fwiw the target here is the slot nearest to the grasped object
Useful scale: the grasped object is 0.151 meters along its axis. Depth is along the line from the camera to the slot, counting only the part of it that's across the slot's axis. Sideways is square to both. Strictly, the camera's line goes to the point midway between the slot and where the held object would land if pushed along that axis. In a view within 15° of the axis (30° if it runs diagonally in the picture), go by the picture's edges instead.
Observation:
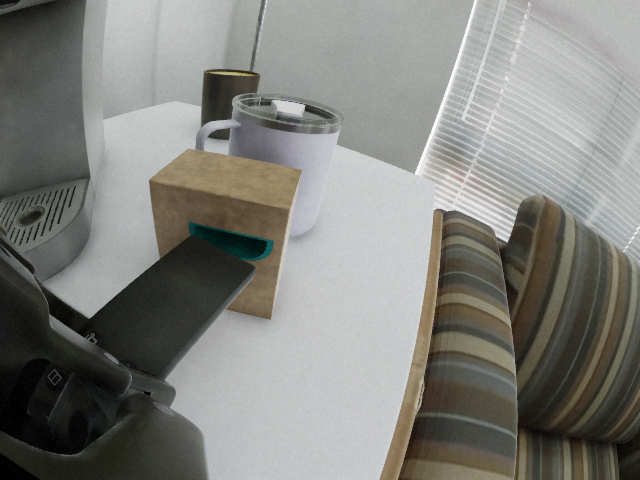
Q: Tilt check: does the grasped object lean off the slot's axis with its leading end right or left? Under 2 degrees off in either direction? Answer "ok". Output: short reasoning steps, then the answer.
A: Leading end at [222, 259]
50 mm back along its center line: [148, 332]
If it were straight, that would be at [182, 348]
The difference has a component of 39.3 px left
At about 2.67 px/mm, that's 39.3 / 2.67 = 14.7 mm
Its tail end leans asin(14.7 / 50) = 17° that way, so its leading end points right
Answer: right
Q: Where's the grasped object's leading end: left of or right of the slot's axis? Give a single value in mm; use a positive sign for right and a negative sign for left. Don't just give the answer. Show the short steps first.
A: Leading end at [222, 259], slot at [229, 244]
Gap along the axis ≈ 12.6 mm
Pushed straight in, it lands at [230, 243]
Its miss has a component of 0.9 px right
Scale that way ≈ 1.96 px/mm
Offset = 0.9 / 1.96 = 0.5 mm
Answer: 0.5
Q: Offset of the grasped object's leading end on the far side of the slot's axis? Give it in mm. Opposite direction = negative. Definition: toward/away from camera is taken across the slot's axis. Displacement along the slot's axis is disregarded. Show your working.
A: Leading end at [222, 259], slot at [229, 244]
Gap along the axis ≈ 12.6 mm
Pushed straight in, it lands at [230, 243]
Its miss has a component of 1.0 px toward the camera
Scale that way ≈ 1.46 px/mm
Offset = 1.0 / 1.46 = 0.7 mm
Answer: -0.7
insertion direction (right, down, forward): [0.06, -0.59, 0.80]
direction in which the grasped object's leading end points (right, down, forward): [0.37, -0.51, 0.78]
